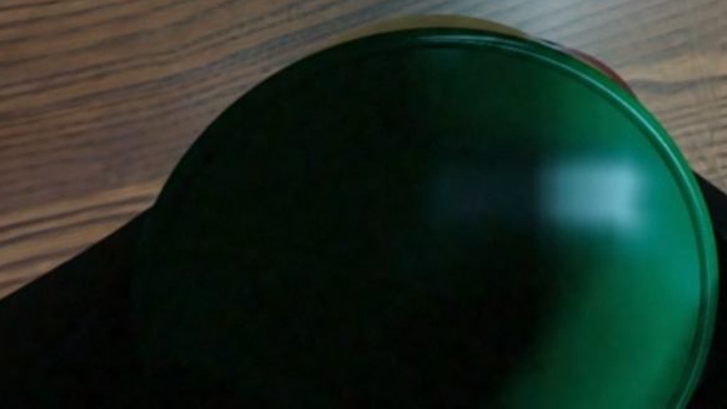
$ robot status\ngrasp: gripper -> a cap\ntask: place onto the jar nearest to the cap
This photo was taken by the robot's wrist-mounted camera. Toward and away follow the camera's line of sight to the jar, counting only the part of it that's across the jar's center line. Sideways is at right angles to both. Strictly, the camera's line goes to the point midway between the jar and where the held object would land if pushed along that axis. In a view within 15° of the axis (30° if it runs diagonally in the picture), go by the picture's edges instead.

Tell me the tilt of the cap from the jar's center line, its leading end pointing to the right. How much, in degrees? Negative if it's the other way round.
5
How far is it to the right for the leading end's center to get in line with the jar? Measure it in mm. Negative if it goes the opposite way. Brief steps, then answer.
Leading end at (439, 220), jar at (541, 164)
Gap along the axis ≈ 32.4 mm
Pushed straight on, it lands at (435, 170)
Its miss has a component of 93.4 px to the left
Scale that way ≈ 4.17 px/mm
Offset = 93.4 / 4.17 = 22.4 mm
Final answer: 22.4
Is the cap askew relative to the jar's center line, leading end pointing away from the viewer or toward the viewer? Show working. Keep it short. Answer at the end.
Leading end at (439, 220)
20 mm back along its center line: (442, 318)
If it were straight, that would be at (443, 288)
The difference has a component of 25.0 px away from the viewer
At about 9.02 px/mm, that's 25.0 / 9.02 = 2.8 mm
Its tail end leans asin(2.8 / 20) = 8° that way, so its leading end points toward the viewer
Final answer: Toward
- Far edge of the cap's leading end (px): (539, 371)
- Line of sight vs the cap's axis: 30°
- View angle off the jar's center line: 20°
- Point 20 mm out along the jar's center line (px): (569, 188)
